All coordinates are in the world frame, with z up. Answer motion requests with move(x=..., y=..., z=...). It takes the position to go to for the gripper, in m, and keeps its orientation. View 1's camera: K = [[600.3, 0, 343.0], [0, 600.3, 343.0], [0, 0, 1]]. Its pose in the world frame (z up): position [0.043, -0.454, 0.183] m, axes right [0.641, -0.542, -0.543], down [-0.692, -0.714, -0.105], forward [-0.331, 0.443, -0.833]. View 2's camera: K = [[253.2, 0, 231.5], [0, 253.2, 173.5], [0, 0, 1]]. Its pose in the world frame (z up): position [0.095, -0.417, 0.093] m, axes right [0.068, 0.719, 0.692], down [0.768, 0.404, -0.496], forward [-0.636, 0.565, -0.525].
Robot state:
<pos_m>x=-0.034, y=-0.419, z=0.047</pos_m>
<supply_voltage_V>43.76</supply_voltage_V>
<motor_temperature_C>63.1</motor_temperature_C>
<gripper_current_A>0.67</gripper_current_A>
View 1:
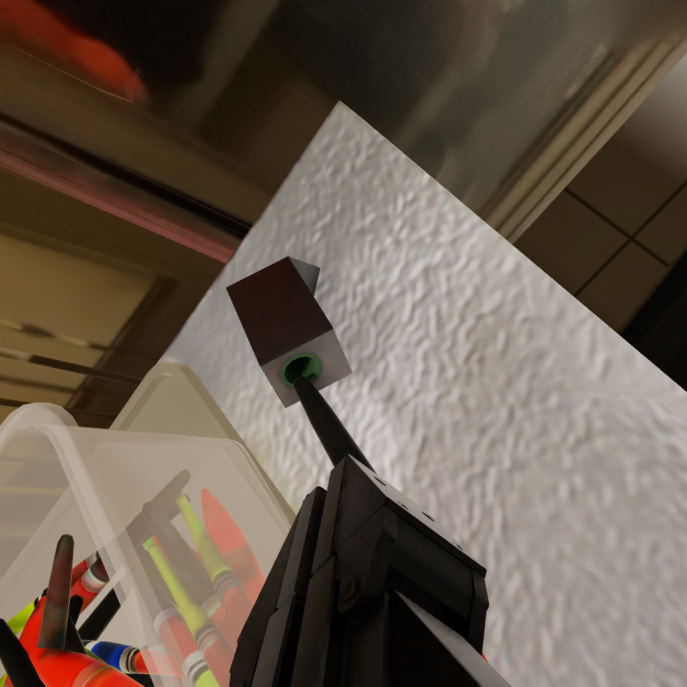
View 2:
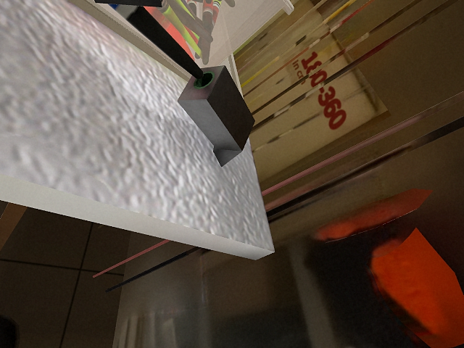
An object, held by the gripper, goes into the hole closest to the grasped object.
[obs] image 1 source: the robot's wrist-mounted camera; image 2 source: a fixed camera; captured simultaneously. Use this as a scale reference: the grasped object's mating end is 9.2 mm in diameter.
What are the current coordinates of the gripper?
x=-0.034, y=-0.419, z=0.047
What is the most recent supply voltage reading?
43.76 V
